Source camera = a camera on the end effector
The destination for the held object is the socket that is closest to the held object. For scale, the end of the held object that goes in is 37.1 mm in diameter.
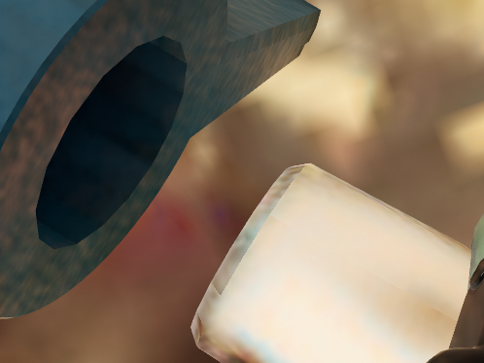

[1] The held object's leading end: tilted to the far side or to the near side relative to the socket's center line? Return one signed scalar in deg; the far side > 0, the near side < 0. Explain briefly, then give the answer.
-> If it were straight, the held object would be seen about 80° from end-on
It's seen about 85° from end-on
Its back end leans 85 - 80 = 5° to the far side, so its leading end points to the near side
Answer: -5
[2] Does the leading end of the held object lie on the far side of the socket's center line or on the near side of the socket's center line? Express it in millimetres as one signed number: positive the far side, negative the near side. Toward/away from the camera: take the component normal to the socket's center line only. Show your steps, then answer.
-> Leading end at (242, 247), socket at (117, 145)
Gap along the axis ≈ 25.6 mm
Pushed straight in, it lands at (104, 164)
Its miss has a component of 1.1 px to the near side
Scale that way ≈ 2.37 px/mm
Offset = 1.1 / 2.37 = 0.5 mm
Answer: -0.5
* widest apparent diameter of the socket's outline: 241 px
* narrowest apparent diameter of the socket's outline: 91 px
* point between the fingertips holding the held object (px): (469, 355)
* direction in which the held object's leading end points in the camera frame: [-0.86, -0.51, -0.05]
